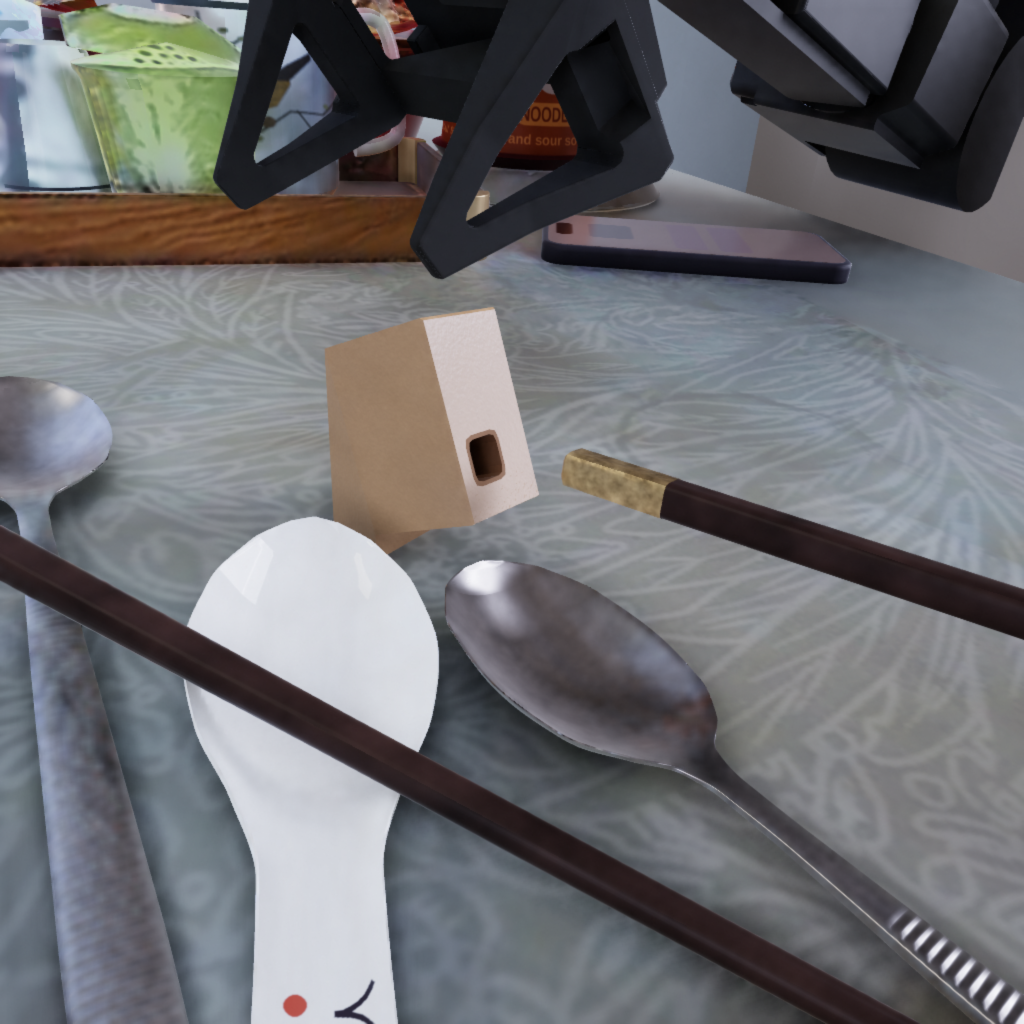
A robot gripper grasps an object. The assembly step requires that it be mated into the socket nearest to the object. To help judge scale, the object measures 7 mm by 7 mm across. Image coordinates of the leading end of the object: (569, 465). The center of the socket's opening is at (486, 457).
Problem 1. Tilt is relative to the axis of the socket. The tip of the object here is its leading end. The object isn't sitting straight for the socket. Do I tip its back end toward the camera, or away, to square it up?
Toward

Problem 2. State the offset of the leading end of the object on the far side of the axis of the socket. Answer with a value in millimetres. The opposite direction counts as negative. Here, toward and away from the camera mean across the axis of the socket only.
7.6

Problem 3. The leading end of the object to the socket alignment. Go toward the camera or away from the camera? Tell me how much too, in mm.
7.6 mm toward
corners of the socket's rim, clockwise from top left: (467, 441), (494, 432), (504, 473), (477, 483)
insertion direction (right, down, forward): [-0.77, 0.08, 0.63]
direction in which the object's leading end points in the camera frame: [-0.80, -0.30, 0.51]
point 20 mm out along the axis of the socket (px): (567, 444)
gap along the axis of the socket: 14.3 mm
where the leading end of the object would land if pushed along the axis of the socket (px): (512, 473)
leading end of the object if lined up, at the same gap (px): (543, 448)
